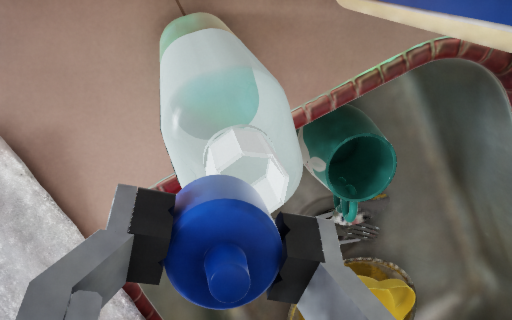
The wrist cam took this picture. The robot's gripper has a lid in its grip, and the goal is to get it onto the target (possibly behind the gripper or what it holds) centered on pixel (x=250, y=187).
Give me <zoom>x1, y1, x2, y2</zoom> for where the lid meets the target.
<zoom>80, 50, 350, 320</zoom>
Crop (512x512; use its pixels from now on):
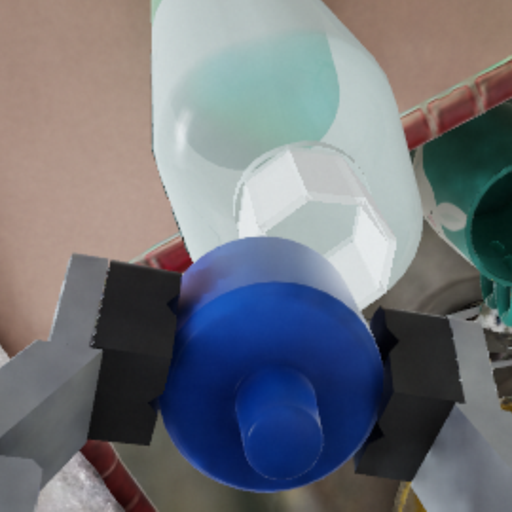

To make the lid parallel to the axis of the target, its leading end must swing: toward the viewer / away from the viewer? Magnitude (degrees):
Toward, 8.7 degrees

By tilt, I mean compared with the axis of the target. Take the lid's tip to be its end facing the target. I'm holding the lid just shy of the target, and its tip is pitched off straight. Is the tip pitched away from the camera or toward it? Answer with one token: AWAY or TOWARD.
AWAY

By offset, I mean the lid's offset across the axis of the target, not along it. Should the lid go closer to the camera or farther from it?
Closer

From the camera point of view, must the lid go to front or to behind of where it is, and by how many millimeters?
To front, 4.8 mm

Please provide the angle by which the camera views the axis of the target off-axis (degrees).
27.0 degrees

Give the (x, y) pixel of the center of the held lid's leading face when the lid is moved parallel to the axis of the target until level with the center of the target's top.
[257, 309]

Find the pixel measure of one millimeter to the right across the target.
6.4

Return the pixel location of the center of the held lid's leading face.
[260, 326]

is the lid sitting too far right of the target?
no

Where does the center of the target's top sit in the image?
[324, 260]

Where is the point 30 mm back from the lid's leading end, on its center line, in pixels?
[278, 414]

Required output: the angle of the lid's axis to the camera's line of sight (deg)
21.0 degrees
